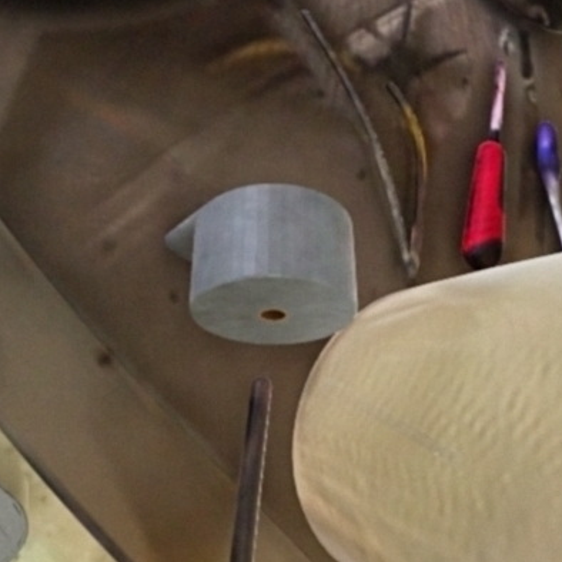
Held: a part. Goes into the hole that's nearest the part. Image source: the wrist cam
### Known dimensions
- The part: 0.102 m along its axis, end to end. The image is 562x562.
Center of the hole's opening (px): (273, 315)
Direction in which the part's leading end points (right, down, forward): [0.09, -0.99, 0.06]
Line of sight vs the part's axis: 86.7°
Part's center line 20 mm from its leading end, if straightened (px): (260, 458)
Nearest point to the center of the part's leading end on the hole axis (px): (272, 374)
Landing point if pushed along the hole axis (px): (262, 317)

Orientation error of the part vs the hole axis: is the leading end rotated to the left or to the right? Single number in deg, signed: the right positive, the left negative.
+4.6

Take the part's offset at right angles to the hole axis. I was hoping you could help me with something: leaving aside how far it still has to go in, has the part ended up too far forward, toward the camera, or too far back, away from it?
back

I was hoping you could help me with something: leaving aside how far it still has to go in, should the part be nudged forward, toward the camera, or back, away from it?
forward

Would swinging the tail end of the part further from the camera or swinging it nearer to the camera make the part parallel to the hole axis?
Nearer

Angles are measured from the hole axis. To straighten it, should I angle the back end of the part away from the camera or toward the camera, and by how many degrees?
Toward the camera, 14.2 degrees
